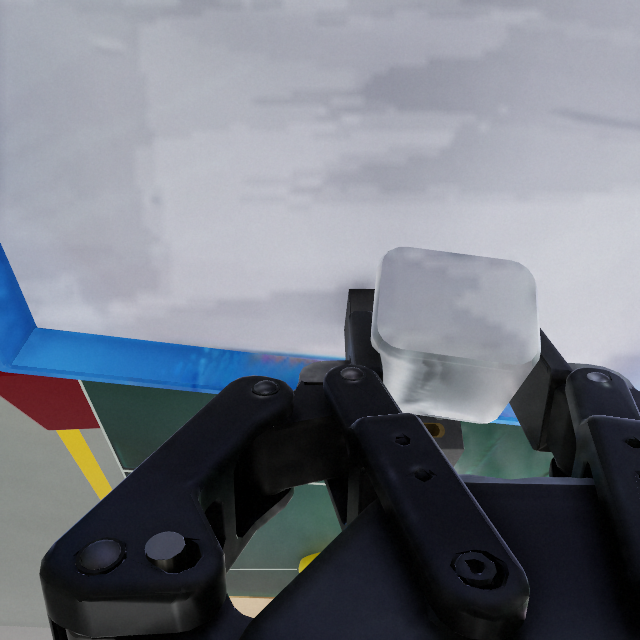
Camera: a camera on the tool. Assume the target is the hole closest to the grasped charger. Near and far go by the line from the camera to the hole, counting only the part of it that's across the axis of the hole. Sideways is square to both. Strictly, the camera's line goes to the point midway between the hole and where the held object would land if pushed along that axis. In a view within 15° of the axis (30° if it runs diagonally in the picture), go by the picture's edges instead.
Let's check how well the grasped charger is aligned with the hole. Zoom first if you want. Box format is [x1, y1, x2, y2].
[240, 230, 480, 470]
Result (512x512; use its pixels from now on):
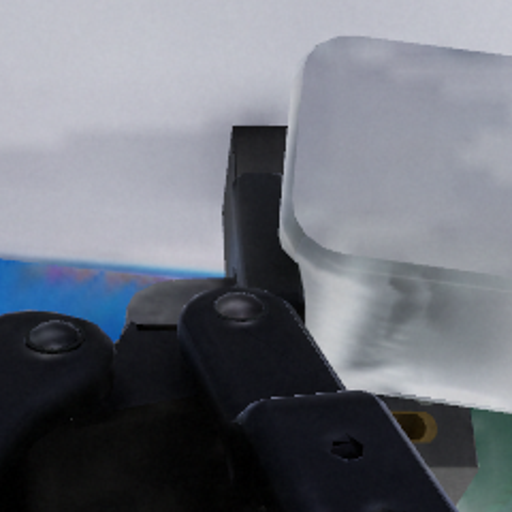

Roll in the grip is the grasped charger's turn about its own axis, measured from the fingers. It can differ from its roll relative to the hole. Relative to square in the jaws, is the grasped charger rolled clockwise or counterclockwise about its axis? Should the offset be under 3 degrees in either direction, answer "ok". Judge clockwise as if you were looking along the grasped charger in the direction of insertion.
Clockwise

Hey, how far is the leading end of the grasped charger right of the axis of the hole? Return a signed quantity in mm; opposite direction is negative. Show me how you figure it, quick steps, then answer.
Leading end at (368, 392), hole at (359, 427)
Gap along the axis ≈ 14.8 mm
Pushed straight in, it lands at (355, 427)
Its miss has a component of 3.9 px left
Scale that way ≈ 5.78 px/mm
Offset = 3.9 / 5.78 = 0.7 mm
Answer: -0.7

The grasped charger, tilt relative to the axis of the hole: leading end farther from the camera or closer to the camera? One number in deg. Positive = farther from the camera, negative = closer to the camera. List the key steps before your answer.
Leading end at (368, 392)
50 mm back along its center line: (421, 273)
If it were straight, that would be at (427, 236)
The difference has a component of 34.9 px closer to the camera
At about 6.31 px/mm, that's 34.9 / 6.31 = 5.5 mm
Its tail end leans asin(5.5 / 50) = 6° that way, so its leading end points farther from the camera
Answer: 6
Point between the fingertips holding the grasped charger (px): (416, 236)
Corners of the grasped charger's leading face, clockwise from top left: (303, 375), (434, 389), (434, 409), (301, 395)
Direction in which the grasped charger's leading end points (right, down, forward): [0.00, 0.45, 0.89]
